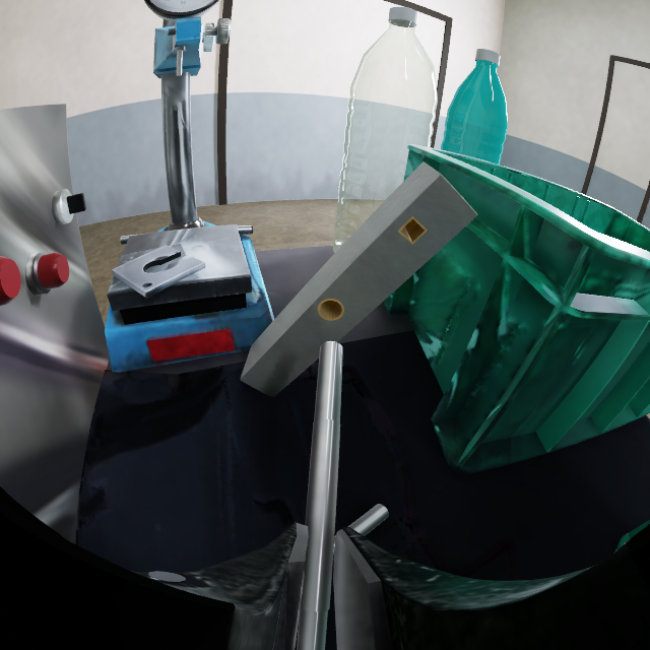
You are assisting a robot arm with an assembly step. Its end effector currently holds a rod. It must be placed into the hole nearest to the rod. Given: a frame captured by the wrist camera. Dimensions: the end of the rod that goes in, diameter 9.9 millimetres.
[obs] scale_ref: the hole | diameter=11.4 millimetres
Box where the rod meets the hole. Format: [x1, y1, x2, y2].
[270, 260, 450, 440]
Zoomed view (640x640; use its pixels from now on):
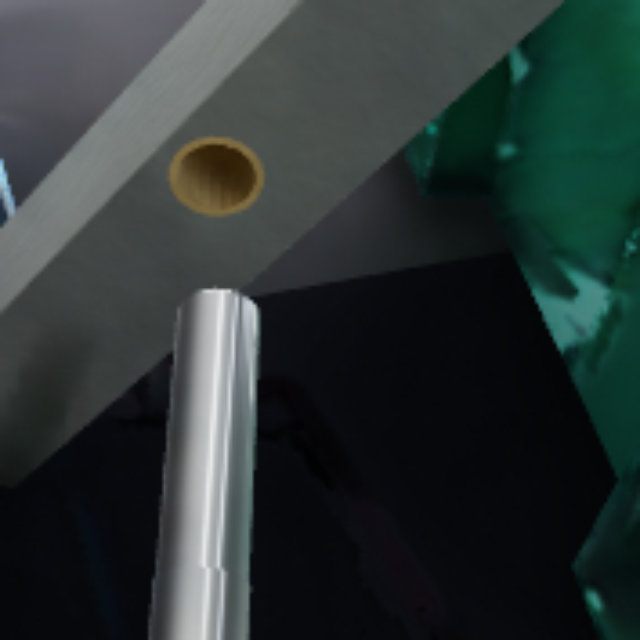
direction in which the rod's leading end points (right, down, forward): [0.06, -0.81, 0.59]
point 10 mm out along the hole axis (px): (212, 218)
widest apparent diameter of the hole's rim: 79 px
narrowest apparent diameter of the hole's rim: 64 px
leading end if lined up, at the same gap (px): (204, 321)
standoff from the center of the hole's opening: 30.9 mm
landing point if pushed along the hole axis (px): (229, 164)
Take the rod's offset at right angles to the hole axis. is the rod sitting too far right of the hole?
yes
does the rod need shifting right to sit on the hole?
no
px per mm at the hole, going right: 6.9
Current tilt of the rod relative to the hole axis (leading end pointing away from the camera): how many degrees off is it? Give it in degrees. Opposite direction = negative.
-16
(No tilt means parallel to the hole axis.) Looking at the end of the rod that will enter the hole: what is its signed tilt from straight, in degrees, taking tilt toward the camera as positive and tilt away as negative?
16°
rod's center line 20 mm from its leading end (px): (209, 457)
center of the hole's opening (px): (216, 177)
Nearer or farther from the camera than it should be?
nearer
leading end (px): (218, 307)
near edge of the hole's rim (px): (218, 144)
